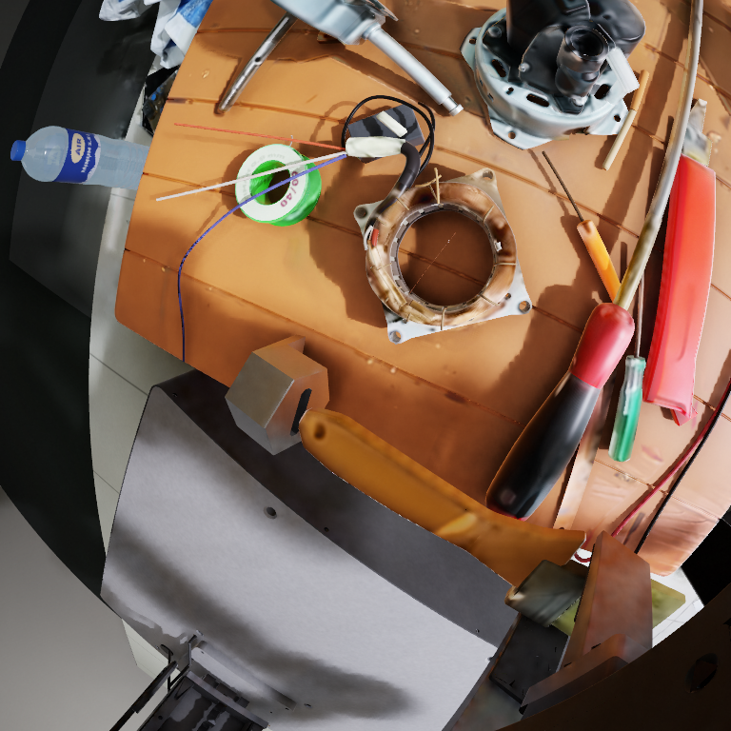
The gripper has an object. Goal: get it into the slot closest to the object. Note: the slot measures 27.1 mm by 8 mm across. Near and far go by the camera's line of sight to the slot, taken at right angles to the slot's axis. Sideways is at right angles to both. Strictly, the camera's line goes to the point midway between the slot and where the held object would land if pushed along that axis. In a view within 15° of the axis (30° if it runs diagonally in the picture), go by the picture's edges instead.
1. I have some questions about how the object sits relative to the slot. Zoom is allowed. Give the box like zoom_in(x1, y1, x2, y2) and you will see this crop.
zoom_in(210, 280, 480, 550)
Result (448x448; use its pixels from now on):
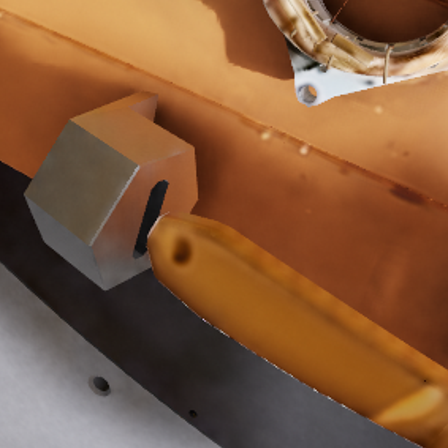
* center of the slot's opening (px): [149, 220]
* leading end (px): [152, 230]
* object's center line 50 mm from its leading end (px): [313, 339]
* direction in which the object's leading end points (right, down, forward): [-0.80, -0.47, 0.37]
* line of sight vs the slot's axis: 64°
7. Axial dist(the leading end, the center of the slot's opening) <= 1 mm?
no
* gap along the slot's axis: 0.0087 m
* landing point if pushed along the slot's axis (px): [128, 213]
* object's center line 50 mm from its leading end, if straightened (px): [313, 337]
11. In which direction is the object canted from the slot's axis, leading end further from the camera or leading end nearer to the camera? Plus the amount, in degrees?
0°
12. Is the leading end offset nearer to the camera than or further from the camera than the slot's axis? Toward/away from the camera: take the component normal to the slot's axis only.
nearer
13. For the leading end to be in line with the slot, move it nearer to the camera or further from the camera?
further
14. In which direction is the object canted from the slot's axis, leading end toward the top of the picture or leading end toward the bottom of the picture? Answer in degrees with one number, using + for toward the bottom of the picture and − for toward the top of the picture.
-1
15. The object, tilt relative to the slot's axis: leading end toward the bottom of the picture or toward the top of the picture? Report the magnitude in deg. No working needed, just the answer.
up, 1°
